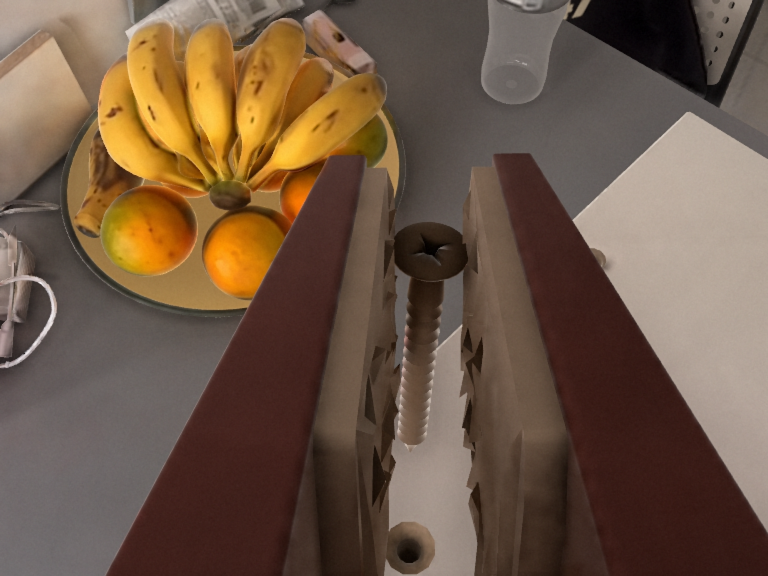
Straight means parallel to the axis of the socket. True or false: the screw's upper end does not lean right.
false

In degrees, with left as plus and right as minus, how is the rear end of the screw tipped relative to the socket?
-2°

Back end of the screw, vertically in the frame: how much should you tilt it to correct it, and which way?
12°, down

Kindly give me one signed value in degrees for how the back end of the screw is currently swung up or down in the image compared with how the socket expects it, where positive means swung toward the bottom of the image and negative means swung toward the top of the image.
-12°

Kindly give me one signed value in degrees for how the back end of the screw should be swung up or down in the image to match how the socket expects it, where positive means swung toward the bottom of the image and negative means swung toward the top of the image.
+12°

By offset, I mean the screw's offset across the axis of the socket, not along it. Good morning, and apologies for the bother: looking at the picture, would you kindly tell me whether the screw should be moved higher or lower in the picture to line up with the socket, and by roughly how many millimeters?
Lower, by 7.2 mm
